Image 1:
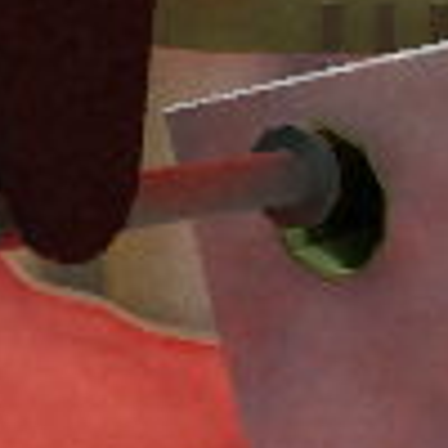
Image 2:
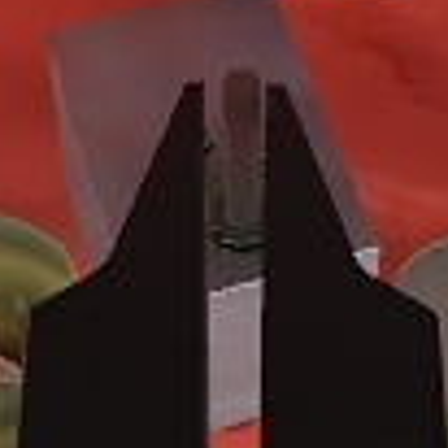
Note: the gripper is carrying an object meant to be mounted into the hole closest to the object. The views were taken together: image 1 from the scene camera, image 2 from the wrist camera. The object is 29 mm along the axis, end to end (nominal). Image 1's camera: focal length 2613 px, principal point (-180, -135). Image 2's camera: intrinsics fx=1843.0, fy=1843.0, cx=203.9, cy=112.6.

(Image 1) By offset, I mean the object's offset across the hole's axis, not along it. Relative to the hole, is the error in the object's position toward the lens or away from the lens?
Toward the lens
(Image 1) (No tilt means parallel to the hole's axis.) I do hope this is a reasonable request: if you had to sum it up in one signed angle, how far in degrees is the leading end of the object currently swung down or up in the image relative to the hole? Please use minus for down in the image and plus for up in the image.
-4°
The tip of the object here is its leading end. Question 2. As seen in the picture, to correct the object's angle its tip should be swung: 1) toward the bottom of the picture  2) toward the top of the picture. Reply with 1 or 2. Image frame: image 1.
2
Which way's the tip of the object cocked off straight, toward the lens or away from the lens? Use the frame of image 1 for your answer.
Away
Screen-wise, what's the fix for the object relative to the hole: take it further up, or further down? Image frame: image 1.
Take it further down on the screen.
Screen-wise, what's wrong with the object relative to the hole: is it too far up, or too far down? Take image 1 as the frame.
It's too far up on the screen.
